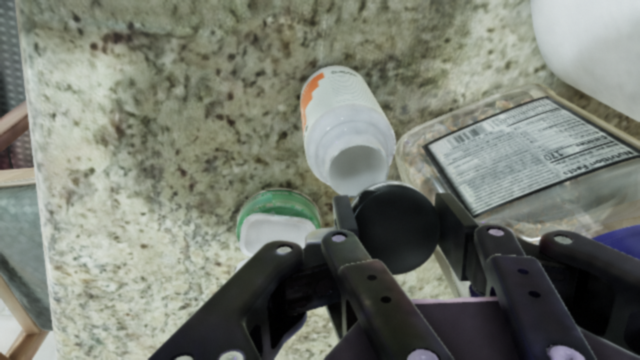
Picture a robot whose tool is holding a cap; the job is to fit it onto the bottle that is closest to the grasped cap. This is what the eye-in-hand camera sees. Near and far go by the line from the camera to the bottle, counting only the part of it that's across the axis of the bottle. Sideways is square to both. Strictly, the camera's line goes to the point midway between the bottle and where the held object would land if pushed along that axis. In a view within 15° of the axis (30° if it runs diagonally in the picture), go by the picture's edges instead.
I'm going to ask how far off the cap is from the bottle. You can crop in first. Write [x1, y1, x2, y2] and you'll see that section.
[310, 80, 540, 310]
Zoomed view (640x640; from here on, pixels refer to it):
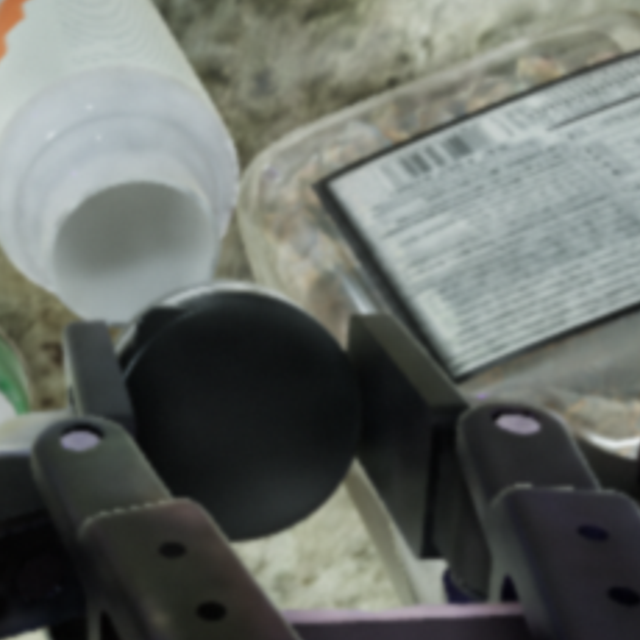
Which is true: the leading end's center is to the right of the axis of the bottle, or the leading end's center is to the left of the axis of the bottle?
Right
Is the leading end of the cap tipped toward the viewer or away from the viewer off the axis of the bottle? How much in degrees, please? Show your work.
Leading end at (218, 397)
10 mm back along its center line: (229, 414)
If it were straight, that would be at (233, 437)
The difference has a component of 19.0 px toward the viewer
At about 4.73 px/mm, that's 19.0 / 4.73 = 4.0 mm
Its tail end leans asin(4.0 / 10) = 24° that way, so its leading end points away from the viewer
So: Away, 24°
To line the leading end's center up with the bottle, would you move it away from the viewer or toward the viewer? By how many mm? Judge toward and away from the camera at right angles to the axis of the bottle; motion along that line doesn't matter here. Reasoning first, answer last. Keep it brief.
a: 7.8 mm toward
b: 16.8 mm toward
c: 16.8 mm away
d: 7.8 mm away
Leading end at (218, 397), bottle at (133, 254)
Gap along the axis ≈ 24.1 mm
Pushed straight on, it lands at (188, 316)
Its miss has a component of 75.9 px away from the viewer
Scale that way ≈ 4.53 px/mm
Offset = 75.9 / 4.53 = 16.8 mm
So: b
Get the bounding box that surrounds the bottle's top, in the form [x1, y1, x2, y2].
[45, 174, 221, 327]
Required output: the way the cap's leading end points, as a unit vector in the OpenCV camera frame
[0.02, -0.16, 0.99]
